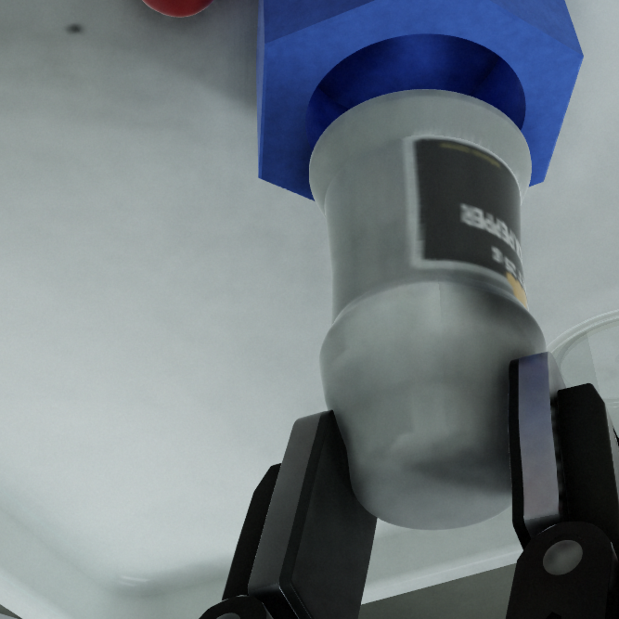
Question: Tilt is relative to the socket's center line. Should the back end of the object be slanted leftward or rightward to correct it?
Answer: It should be slanted rightward.

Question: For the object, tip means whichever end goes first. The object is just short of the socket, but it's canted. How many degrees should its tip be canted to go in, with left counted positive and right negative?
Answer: +4°

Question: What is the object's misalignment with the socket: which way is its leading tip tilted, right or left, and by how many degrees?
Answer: Right, 4 degrees

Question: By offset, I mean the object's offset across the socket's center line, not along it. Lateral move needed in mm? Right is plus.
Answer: 1 mm

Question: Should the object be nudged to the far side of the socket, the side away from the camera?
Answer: No

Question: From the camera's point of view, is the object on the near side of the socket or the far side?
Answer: The far side.

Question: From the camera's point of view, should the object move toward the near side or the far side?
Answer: Toward the near side.
